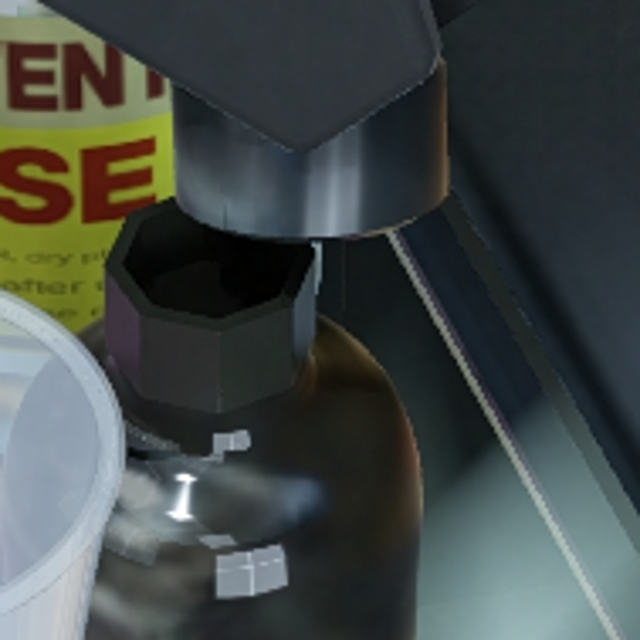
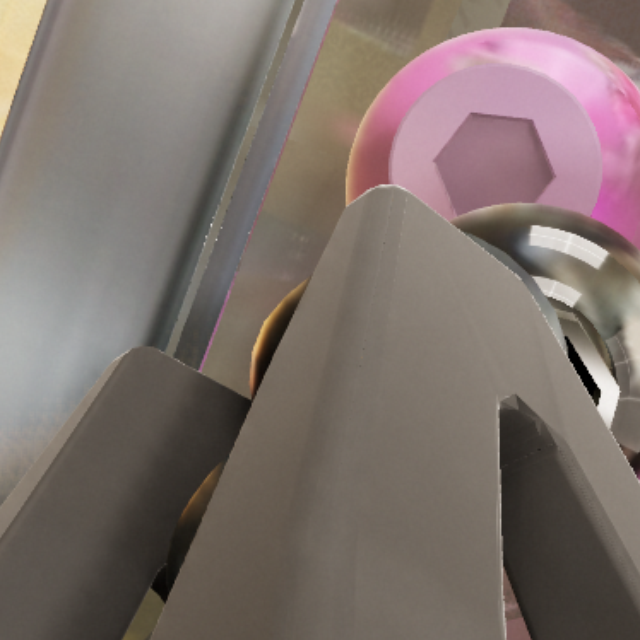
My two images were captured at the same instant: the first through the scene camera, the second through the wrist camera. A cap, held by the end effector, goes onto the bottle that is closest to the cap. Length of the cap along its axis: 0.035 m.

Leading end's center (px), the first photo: [312, 202]
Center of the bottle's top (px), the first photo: [210, 258]
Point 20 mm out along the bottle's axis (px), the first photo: [209, 72]
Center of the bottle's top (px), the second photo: [515, 402]
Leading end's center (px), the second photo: [435, 348]
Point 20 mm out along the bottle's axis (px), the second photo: [509, 451]
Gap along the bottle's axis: 6 mm
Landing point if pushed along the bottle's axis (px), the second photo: [441, 341]
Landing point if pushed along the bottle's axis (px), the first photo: [311, 255]
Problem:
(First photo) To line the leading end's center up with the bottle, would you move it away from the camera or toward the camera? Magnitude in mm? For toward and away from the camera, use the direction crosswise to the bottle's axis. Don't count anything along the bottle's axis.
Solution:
0 mm
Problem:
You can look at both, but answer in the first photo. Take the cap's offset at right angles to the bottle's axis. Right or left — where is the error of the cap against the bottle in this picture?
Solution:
Right
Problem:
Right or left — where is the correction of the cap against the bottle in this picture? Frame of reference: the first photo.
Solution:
Left
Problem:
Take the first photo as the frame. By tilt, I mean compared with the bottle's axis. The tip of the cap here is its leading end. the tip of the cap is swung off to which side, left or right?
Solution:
right
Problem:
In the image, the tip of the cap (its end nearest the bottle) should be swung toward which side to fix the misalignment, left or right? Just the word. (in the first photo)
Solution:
left
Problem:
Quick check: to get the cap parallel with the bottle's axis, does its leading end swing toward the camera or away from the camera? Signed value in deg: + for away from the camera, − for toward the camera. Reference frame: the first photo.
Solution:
23
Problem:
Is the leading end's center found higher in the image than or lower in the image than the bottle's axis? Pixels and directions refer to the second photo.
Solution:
Higher
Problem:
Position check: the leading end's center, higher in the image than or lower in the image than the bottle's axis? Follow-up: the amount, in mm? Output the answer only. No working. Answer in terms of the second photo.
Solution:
Higher, 5 mm
